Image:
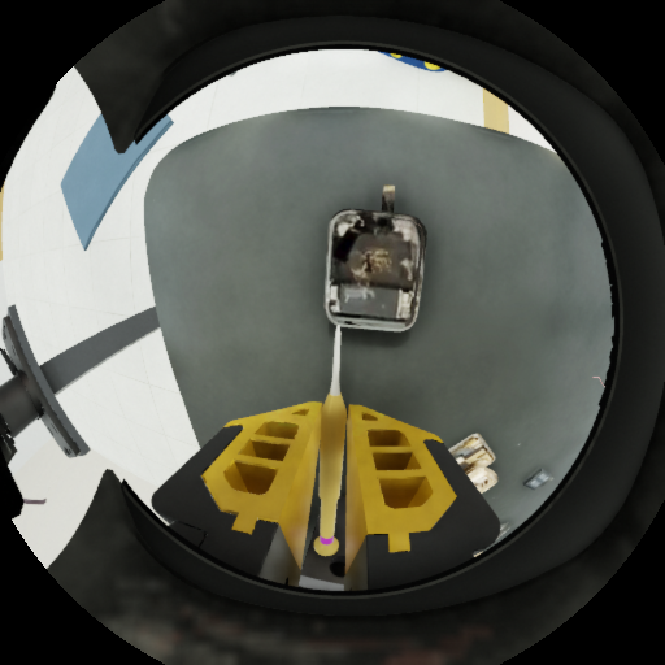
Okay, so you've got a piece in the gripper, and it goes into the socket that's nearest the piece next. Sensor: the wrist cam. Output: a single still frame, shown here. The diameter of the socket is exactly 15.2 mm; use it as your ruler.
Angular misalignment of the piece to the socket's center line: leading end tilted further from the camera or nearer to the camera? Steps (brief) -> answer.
Leading end at (326, 547)
50 mm back along its center line: (329, 493)
If it were straight, that would be at (337, 509)
The difference has a component of 13.5 px further from the camera
At about 1.83 px/mm, that's 13.5 / 1.83 = 7.4 mm
Its back end leans asin(7.4 / 50) = 9° that way, so its leading end points nearer to the camera
=> nearer

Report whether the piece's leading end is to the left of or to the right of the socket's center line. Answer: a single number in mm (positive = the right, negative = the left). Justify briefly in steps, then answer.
Leading end at (326, 547), socket at (342, 566)
Gap along the axis ≈ 10.7 mm
Pushed straight in, it lands at (324, 552)
Its miss has a component of 21.9 px to the left
Scale that way ≈ 1.67 px/mm
Offset = 21.9 / 1.67 = 13.1 mm
=> -13.1

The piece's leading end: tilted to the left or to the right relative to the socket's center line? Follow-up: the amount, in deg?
right, 7 degrees

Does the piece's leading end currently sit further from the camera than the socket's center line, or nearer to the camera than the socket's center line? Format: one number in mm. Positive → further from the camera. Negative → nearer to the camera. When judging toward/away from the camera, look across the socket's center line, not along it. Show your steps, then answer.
Leading end at (326, 547), socket at (342, 566)
Gap along the axis ≈ 10.7 mm
Pushed straight in, it lands at (324, 552)
Its miss has a component of 7.3 px further from the camera
Scale that way ≈ 1.43 px/mm
Offset = 7.3 / 1.43 = 5.1 mm
=> 5.1

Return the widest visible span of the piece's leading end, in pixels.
25 px

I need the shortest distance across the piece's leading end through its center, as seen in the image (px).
19 px

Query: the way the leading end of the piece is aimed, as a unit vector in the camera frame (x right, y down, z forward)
[-0.04, 0.98, 0.19]
